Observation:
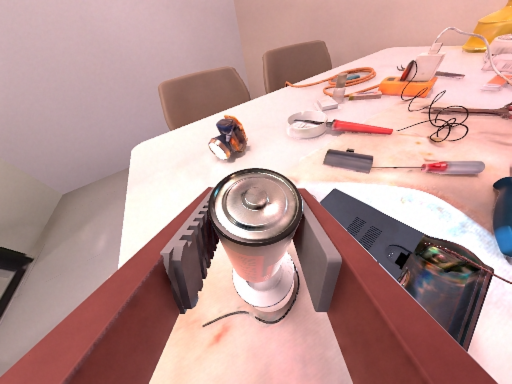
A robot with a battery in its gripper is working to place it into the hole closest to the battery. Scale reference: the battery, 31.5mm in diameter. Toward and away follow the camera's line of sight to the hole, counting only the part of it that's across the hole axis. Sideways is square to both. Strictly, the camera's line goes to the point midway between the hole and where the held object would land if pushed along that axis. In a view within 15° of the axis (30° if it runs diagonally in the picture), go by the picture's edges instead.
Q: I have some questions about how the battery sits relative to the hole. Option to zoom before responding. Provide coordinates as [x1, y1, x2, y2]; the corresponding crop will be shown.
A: [160, 130, 370, 340]
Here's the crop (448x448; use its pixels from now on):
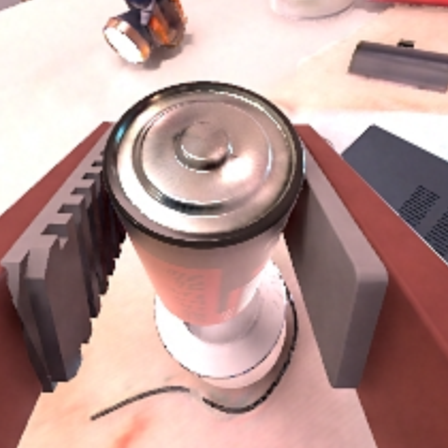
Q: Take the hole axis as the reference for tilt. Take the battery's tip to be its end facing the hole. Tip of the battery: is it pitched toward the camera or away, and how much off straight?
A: Away, 7°
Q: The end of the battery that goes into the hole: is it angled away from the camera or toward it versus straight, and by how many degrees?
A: Away from the camera, 7°
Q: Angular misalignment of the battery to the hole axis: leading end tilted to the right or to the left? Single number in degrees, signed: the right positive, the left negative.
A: -7
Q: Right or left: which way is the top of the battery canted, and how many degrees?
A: Right, 7 degrees
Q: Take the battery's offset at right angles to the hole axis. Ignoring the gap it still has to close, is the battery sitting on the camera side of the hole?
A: Yes
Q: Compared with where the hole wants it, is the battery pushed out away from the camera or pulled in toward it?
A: Pulled in
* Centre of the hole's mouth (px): (218, 296)
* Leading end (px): (205, 264)
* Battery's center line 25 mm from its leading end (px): (204, 229)
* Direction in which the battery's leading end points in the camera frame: [0.01, 0.63, 0.77]
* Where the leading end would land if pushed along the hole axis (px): (226, 309)
